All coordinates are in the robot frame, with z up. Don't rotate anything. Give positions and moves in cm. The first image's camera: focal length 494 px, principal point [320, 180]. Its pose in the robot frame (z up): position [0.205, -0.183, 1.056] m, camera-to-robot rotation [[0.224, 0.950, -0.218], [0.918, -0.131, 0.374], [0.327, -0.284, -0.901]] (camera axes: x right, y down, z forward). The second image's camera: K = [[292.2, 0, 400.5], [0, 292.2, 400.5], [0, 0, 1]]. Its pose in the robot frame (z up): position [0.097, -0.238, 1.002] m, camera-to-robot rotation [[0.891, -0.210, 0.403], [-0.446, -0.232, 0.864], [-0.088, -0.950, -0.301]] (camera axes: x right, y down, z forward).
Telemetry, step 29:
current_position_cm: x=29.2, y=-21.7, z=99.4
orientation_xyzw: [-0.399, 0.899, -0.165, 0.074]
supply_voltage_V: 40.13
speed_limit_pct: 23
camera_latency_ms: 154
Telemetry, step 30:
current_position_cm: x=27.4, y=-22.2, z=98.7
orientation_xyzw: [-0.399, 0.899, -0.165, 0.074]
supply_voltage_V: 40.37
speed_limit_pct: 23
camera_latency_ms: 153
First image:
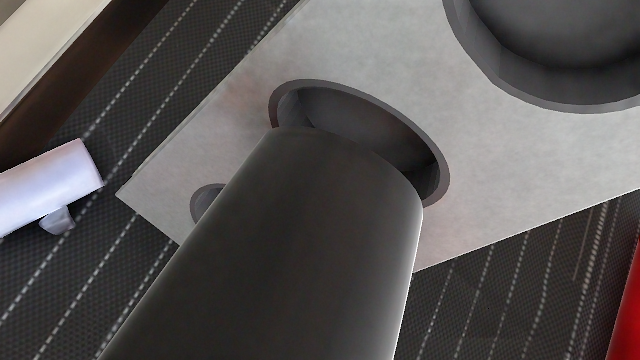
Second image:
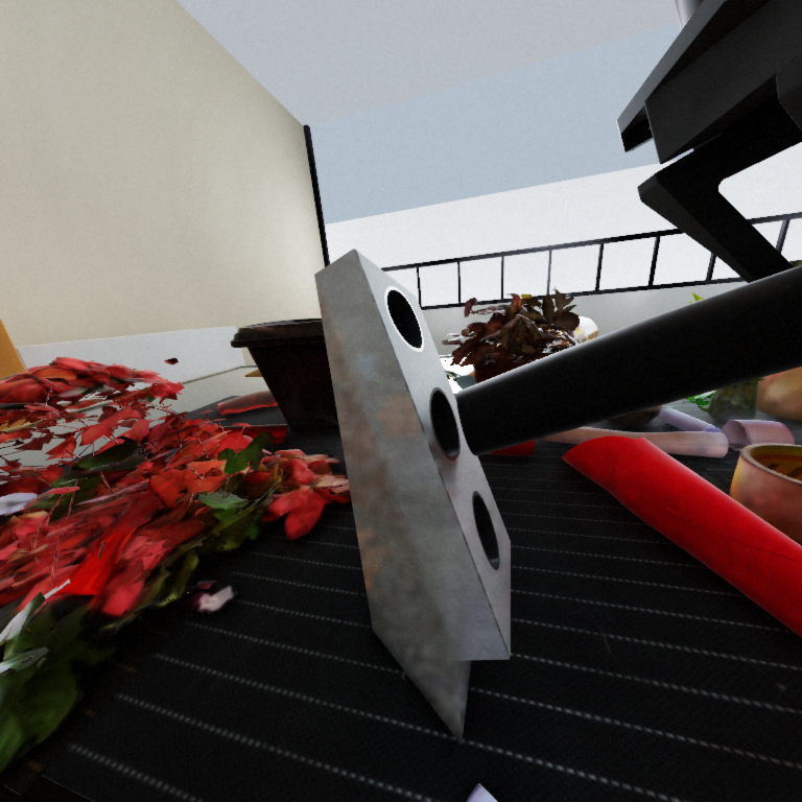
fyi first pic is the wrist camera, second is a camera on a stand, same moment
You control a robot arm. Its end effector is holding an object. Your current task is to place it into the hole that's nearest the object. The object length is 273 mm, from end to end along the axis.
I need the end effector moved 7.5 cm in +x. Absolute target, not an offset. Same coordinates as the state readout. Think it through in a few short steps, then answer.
Now at x=27.4, y=-22.2, z=98.7
Move by x=7.5, y=0.0, z=0.0
x: 27.4 + 7.5 = 34.9
y: -22.2 + 0.0 = -22.2
z: 98.7 + 0.0 = 98.7
=> x=34.9, y=-22.2, z=98.7

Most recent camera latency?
153 ms

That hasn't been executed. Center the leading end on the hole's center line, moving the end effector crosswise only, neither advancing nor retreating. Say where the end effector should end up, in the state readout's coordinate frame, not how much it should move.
x=27.2, y=-22.2, z=99.1
